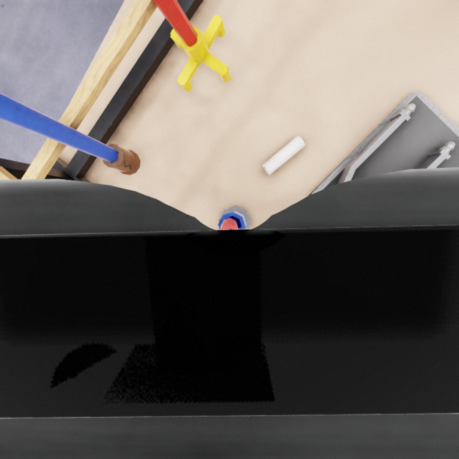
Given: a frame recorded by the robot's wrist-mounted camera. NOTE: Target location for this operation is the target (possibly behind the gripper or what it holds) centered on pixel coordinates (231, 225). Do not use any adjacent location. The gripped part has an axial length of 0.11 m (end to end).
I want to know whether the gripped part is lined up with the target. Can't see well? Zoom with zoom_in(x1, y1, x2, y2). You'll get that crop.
zoom_in(180, 170, 280, 270)
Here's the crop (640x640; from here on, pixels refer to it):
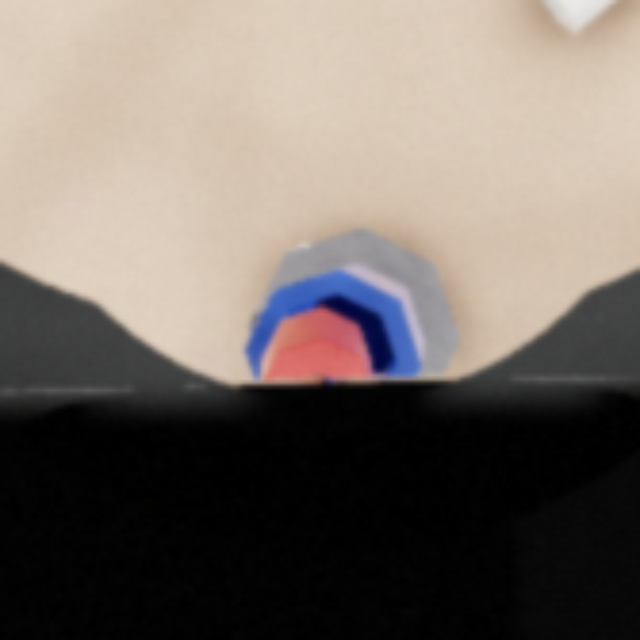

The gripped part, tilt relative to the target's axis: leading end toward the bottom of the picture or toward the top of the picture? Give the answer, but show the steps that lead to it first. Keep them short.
Leading end at (317, 358)
10 mm back along its center line: (317, 374)
If it were straight, that would be at (313, 362)
The difference has a component of 12.2 px toward the bottom of the picture
At about 5.73 px/mm, that's 12.2 / 5.73 = 2.1 mm
Its back end leans asin(2.1 / 10) = 12° that way, so its leading end points toward the top of the picture
=> up

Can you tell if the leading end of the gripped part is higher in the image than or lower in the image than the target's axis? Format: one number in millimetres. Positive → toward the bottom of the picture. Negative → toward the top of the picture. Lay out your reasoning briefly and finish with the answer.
Leading end at (317, 358), target at (332, 357)
Gap along the axis ≈ 2.8 mm
Pushed straight in, it lands at (318, 357)
Its miss has a component of 0.1 px toward the top of the picture
Scale that way ≈ 5.47 px/mm
Offset = 0.1 / 5.47 = 0.0 mm
=> 0.0

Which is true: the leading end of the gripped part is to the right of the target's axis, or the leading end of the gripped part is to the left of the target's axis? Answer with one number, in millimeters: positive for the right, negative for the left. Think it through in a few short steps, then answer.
Leading end at (317, 358), target at (332, 357)
Gap along the axis ≈ 2.8 mm
Pushed straight in, it lands at (318, 357)
Its miss has a component of 14.1 px to the left
Scale that way ≈ 5.51 px/mm
Offset = 14.1 / 5.51 = 2.6 mm
=> -2.6

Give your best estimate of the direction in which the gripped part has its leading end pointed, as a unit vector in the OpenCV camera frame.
[0.00, -0.30, 0.95]

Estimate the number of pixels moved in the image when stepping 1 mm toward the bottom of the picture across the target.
5.5

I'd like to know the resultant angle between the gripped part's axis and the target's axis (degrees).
13°
